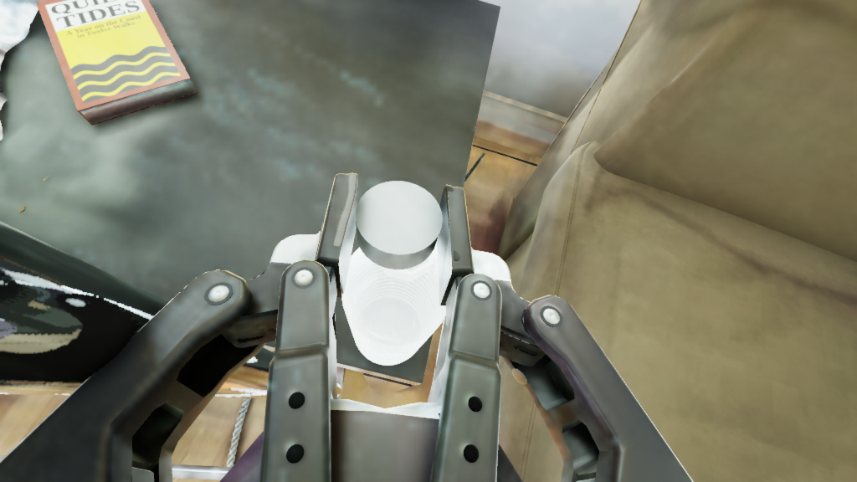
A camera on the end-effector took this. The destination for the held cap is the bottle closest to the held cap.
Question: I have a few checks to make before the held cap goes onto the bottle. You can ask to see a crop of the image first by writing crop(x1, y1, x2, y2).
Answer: crop(340, 160, 490, 310)
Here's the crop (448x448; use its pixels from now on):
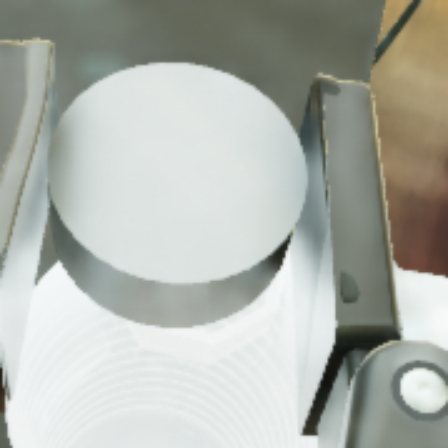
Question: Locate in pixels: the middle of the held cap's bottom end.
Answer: [172, 218]
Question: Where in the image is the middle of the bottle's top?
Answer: [200, 255]
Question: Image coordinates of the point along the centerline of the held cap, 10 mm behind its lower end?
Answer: [178, 175]
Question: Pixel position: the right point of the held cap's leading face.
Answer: [289, 239]
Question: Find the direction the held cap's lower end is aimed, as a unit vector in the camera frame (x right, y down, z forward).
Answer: [-0.14, 0.47, 0.87]
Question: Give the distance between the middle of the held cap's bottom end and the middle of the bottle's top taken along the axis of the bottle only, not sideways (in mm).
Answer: 9.4 mm
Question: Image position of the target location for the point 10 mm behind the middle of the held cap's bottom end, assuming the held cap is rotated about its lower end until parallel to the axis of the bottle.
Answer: [177, 181]
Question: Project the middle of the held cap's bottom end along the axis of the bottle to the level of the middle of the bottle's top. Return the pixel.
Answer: [168, 249]
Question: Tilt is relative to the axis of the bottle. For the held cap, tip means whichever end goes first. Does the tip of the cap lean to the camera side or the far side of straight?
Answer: It leans to the camera side, by 4°.
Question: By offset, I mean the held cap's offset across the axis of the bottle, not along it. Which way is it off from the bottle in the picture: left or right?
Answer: Left
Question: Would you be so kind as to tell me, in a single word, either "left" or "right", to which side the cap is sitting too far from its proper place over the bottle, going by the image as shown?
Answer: left
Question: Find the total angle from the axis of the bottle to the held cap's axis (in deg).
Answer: 4 degrees
